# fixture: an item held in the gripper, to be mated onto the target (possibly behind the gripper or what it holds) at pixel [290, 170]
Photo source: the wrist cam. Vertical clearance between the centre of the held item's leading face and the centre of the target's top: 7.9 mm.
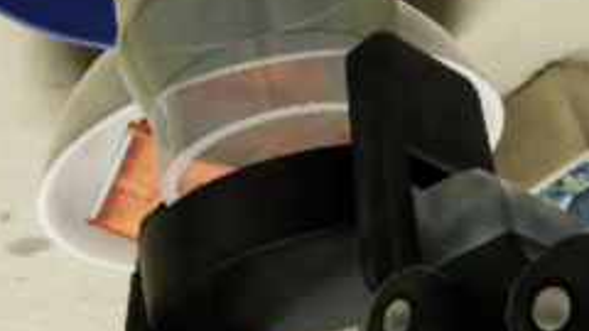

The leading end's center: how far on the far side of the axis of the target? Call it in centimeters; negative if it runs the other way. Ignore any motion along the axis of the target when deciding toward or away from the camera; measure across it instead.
+0.18
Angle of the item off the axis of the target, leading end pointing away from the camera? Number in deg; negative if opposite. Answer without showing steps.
-1
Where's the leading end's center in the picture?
(302, 221)
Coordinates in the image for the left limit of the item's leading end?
(142, 261)
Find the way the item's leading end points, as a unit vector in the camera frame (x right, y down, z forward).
[-0.21, -0.82, 0.52]
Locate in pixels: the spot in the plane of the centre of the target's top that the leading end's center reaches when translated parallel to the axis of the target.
(291, 175)
